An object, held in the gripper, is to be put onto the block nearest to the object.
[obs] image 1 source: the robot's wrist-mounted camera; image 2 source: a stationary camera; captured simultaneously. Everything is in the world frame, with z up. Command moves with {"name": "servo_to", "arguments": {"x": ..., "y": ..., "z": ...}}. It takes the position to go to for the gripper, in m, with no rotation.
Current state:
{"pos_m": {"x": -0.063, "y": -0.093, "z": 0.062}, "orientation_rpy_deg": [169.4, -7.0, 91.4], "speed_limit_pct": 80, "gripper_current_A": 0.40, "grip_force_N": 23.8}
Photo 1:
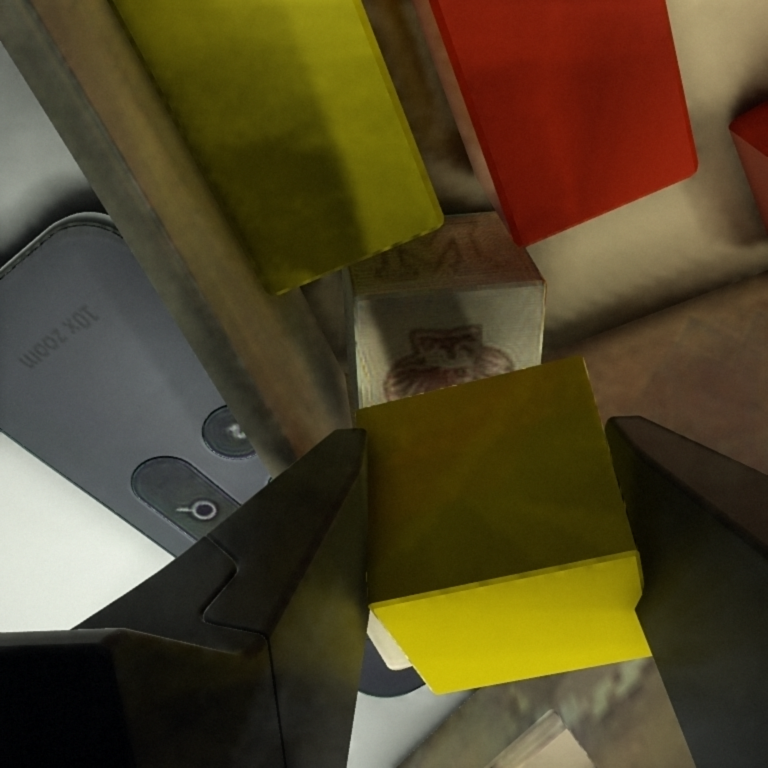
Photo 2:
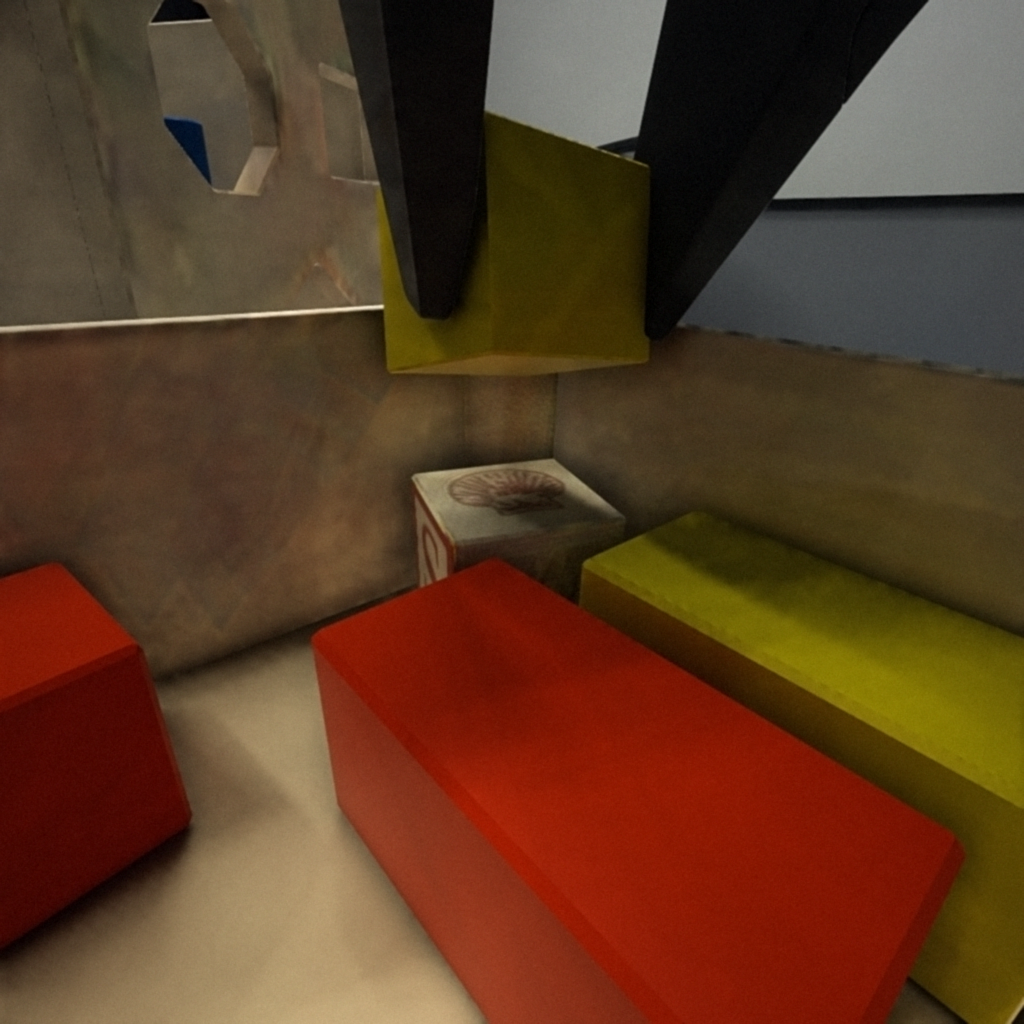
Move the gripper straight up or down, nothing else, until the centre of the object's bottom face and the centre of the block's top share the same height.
{"name": "servo_to", "arguments": {"x": -0.063, "y": -0.093, "z": 0.040}}
